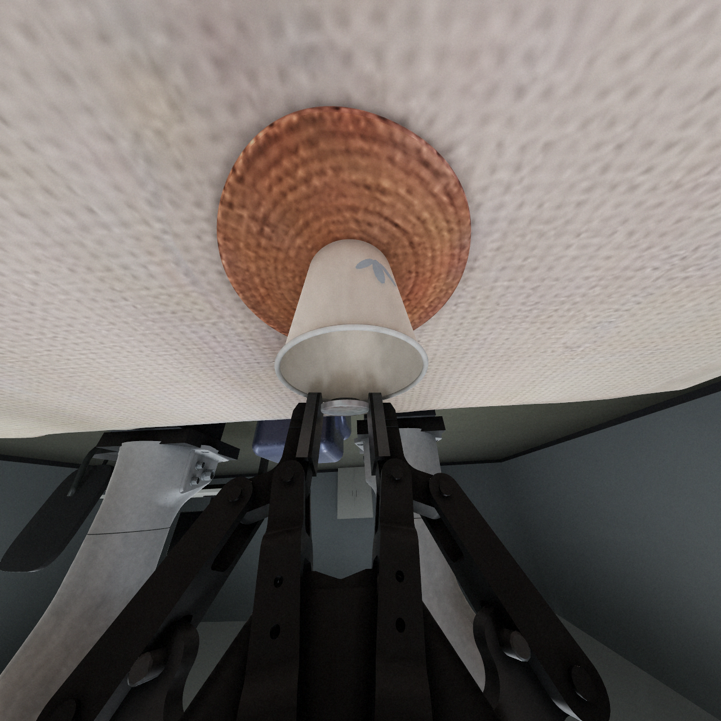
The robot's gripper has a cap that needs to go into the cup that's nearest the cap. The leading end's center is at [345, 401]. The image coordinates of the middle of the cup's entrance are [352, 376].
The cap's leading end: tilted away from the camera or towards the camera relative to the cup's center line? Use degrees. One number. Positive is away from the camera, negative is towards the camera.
-9.4
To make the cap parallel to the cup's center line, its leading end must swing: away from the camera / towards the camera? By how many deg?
9.4 degrees away
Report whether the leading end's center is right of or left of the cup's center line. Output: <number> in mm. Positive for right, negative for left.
-4
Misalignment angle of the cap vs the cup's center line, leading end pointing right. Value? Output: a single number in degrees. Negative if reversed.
+0.1
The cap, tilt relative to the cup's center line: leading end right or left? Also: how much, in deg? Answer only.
0.1 degrees right
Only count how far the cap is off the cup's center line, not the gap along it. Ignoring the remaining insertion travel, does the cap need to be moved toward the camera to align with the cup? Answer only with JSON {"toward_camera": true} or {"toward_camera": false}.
{"toward_camera": true}
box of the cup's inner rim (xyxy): [279, 331, 423, 403]
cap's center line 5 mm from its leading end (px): [345, 409]
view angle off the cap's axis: 76.8 degrees
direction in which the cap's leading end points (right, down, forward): [-0.03, -0.92, 0.40]
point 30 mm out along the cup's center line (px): [354, 440]
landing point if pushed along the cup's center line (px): [345, 397]
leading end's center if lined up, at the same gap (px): [352, 381]
